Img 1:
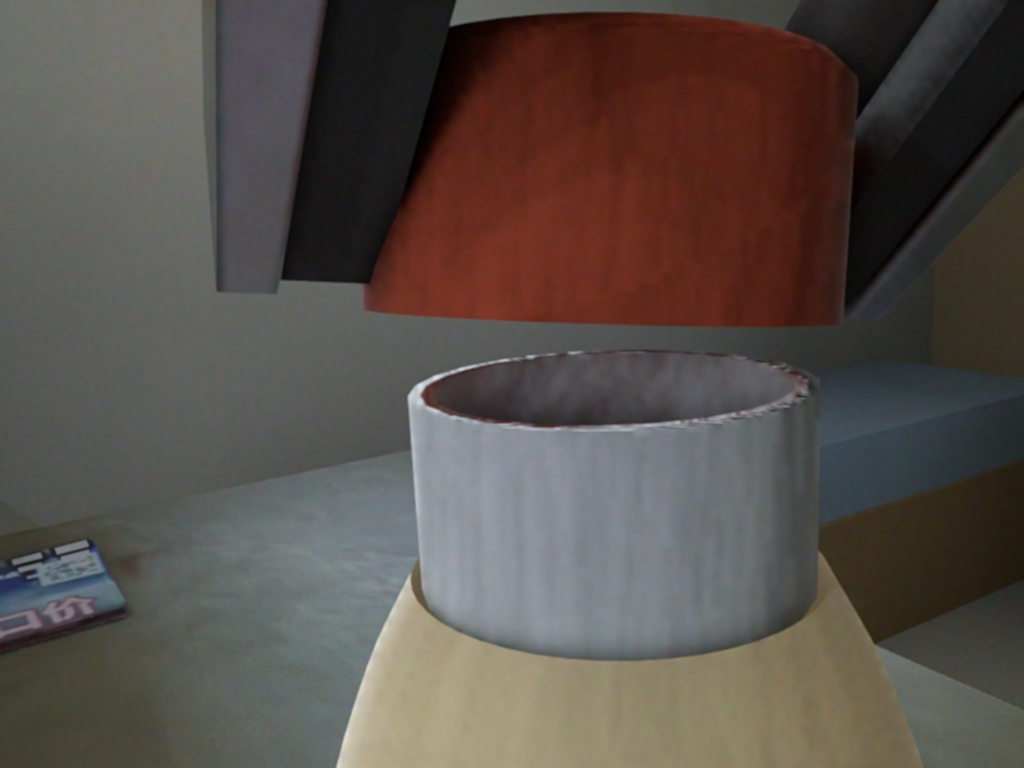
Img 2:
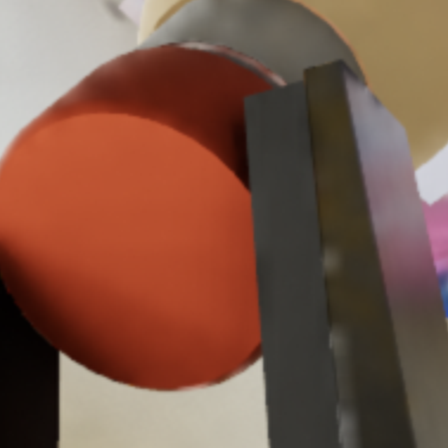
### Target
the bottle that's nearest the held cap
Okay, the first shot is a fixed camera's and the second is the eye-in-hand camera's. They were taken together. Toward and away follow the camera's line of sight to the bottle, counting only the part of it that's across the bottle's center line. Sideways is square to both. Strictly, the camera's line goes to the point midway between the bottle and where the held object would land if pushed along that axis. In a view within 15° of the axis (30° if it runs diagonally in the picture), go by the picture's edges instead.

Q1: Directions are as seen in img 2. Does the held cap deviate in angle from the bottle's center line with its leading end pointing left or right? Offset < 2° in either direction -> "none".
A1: none
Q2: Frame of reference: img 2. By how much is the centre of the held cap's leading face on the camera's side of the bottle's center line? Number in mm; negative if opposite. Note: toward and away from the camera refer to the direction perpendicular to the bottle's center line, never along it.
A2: -2.2
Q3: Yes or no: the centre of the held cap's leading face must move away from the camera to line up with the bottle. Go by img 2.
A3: no
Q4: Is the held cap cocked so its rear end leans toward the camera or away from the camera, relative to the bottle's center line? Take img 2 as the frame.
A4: toward
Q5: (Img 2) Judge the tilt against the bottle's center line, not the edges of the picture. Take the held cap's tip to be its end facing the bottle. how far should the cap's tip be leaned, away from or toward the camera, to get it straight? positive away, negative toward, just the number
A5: -6°
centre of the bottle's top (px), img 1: (610, 382)
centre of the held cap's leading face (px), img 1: (597, 314)
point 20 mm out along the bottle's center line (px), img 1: (604, 152)
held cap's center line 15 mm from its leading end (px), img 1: (603, 136)
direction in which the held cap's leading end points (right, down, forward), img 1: [-0.03, 0.99, 0.11]
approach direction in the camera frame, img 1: [0.05, 0.98, 0.19]
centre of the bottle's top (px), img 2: (209, 155)
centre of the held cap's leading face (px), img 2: (183, 187)
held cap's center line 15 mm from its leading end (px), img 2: (143, 237)
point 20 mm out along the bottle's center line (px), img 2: (148, 228)
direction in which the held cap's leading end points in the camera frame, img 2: [0.36, -0.37, 0.86]
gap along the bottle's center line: 6.4 mm
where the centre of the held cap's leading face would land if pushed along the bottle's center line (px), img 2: (202, 165)
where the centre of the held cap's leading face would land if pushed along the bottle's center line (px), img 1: (599, 386)
